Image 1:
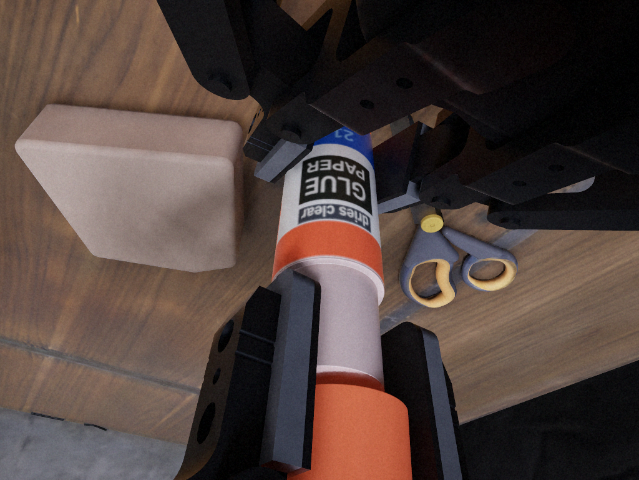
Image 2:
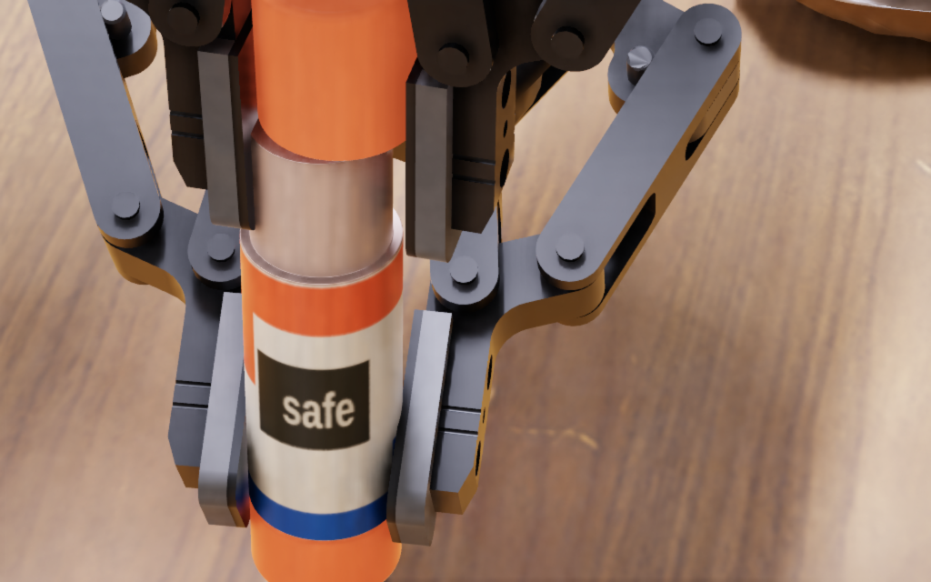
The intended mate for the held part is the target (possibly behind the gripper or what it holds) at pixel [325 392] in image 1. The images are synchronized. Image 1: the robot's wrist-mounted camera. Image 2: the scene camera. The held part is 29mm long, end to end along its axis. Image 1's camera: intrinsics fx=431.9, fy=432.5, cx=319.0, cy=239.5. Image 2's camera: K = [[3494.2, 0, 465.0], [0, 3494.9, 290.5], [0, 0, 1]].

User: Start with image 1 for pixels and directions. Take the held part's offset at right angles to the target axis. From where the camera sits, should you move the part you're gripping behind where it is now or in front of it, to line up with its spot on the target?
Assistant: In front
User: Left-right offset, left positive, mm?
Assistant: -3 mm
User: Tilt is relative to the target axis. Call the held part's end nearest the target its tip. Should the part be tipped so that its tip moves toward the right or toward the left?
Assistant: Its tip should move toward the left.
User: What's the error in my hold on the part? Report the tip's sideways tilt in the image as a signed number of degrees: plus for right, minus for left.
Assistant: 2°
